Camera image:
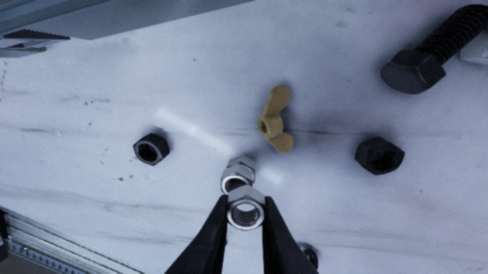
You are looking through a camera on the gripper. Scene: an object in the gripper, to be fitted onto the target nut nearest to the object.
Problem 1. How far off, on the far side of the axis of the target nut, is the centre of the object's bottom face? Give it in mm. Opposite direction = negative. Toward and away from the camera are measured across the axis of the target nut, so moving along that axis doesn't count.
-1.6
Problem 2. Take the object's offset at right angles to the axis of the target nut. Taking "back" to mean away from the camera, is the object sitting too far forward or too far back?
too far forward
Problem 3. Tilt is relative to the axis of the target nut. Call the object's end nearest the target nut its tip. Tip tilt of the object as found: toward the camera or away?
As found, the tip is tilted 8° away from the camera.
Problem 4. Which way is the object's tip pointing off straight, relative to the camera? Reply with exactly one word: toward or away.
away
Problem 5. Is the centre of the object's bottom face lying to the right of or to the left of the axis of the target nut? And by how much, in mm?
right, 8.6 mm
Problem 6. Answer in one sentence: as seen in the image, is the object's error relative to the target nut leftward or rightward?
Its error is rightward.
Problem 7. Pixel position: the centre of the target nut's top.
[235, 187]
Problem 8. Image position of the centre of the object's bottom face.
[245, 201]
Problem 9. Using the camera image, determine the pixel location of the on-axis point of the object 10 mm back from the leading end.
[245, 212]
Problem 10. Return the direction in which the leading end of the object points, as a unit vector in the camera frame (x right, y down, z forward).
[0.03, -0.29, 0.96]
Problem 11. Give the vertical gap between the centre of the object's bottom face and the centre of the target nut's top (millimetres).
12.3 mm
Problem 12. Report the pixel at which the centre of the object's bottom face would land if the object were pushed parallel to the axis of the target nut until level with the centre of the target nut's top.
[247, 188]
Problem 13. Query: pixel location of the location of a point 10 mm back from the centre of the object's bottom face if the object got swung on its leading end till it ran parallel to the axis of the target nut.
[244, 214]
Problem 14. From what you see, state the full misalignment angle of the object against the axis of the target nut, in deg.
9°
